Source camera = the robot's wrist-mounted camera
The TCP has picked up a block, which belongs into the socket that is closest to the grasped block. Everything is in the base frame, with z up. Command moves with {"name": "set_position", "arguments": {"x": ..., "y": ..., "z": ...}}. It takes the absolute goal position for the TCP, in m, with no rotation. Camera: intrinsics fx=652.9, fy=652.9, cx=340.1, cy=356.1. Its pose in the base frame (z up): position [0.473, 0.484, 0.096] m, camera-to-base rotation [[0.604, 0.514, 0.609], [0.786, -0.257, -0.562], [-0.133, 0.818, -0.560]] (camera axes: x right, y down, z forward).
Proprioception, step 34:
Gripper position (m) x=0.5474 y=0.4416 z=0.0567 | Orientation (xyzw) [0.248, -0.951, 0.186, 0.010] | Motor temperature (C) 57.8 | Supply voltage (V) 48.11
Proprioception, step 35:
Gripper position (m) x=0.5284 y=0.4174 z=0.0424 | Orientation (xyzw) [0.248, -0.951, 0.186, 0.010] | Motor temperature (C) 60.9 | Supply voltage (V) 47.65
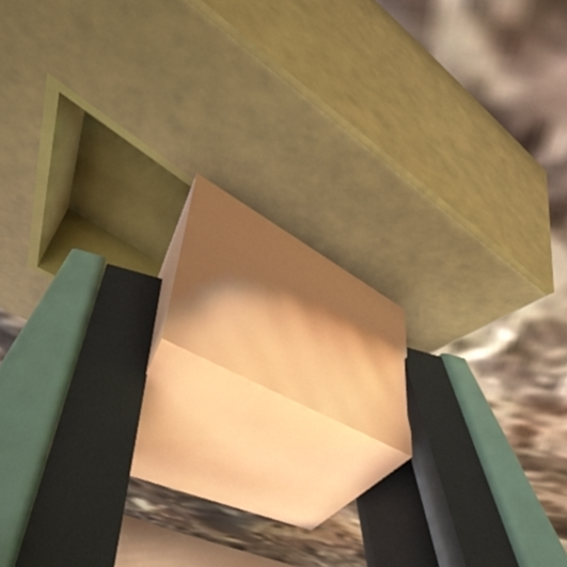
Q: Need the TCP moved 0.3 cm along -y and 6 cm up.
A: {"name": "set_position", "arguments": {"x": 0.5284, "y": 0.4144, "z": 0.1024}}

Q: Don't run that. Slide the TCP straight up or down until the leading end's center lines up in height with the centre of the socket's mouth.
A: {"name": "set_position", "arguments": {"x": 0.5284, "y": 0.4174, "z": 0.0378}}

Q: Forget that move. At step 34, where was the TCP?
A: x=0.5474 y=0.4416 z=0.0567
